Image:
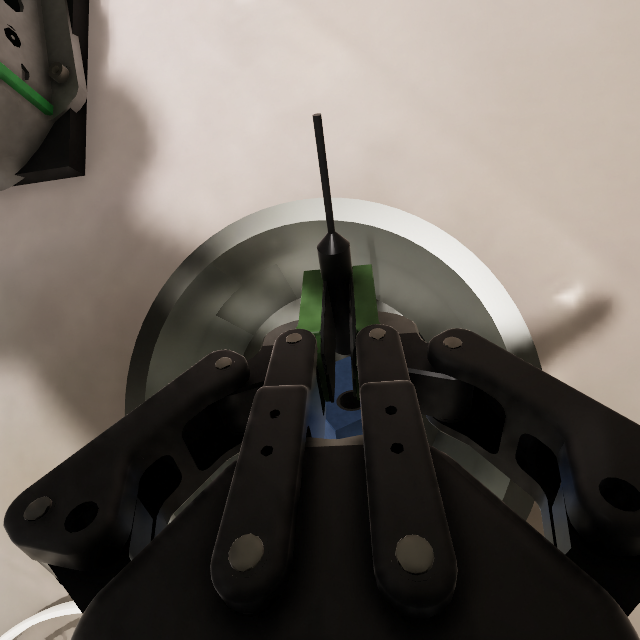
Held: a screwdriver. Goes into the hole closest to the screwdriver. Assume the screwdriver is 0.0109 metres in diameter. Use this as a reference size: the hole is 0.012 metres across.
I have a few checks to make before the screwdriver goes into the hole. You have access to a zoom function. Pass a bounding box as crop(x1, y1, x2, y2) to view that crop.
crop(220, 240, 430, 450)
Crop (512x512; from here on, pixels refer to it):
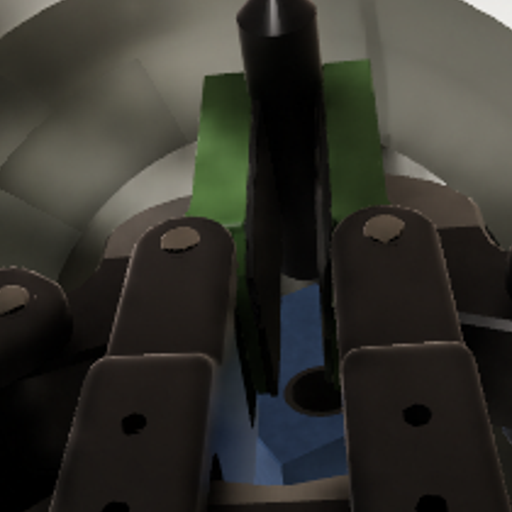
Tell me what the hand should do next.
Swing the screwdriver's tail end 15° farther from the camera, pivoting on its leading end. Then slide it straight in.
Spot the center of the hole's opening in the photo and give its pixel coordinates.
[323, 390]
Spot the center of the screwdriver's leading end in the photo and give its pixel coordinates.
[308, 268]
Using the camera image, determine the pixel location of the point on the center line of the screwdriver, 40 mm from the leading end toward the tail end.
[283, 74]
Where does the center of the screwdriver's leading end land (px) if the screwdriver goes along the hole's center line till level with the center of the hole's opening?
[323, 391]
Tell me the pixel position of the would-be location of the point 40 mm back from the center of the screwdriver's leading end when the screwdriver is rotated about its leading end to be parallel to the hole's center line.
[279, 42]
